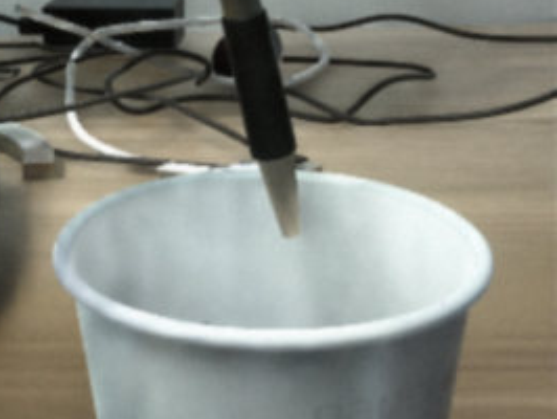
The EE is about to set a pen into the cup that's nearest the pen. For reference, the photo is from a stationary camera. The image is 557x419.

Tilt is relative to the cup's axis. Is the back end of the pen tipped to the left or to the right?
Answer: left
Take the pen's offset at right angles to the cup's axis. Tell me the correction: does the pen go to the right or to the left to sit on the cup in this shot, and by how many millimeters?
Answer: To the left, 5.4 millimeters
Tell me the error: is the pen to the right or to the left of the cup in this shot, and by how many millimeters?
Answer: To the right, 5.4 millimeters
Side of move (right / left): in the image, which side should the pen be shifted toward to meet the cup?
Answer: Left
